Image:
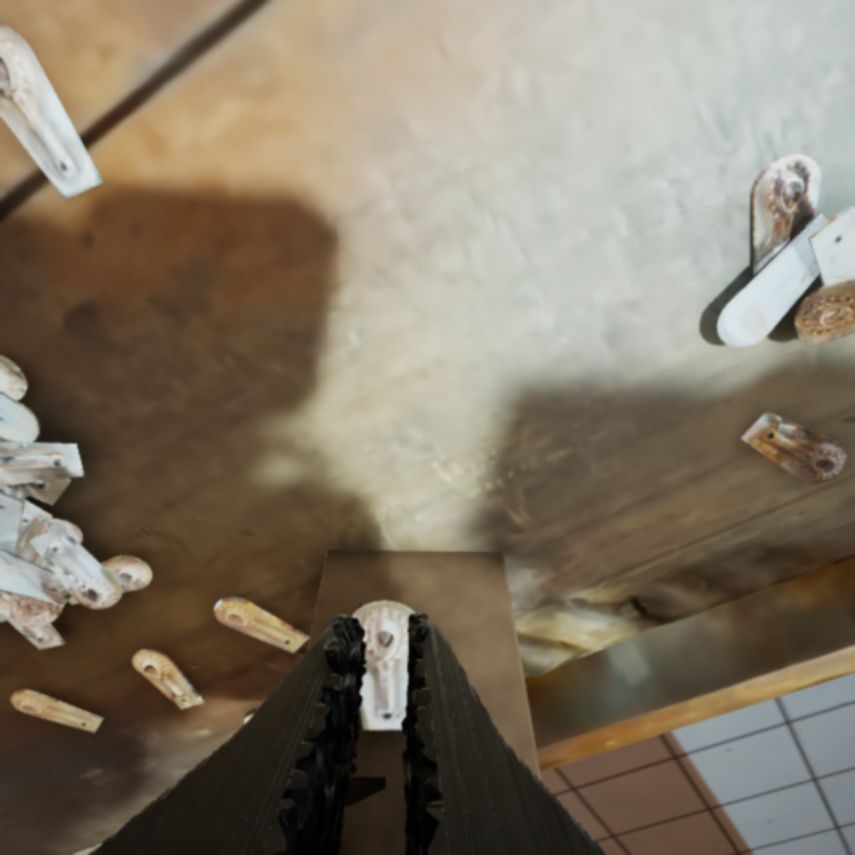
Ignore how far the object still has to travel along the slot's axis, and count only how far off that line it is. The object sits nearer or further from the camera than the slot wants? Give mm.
Further, 4 mm.
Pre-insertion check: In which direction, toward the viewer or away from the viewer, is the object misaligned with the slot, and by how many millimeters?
Away from the viewer, 4 mm
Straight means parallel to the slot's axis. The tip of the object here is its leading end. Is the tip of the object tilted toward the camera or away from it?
toward
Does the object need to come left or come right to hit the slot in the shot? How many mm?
Left, 8 mm
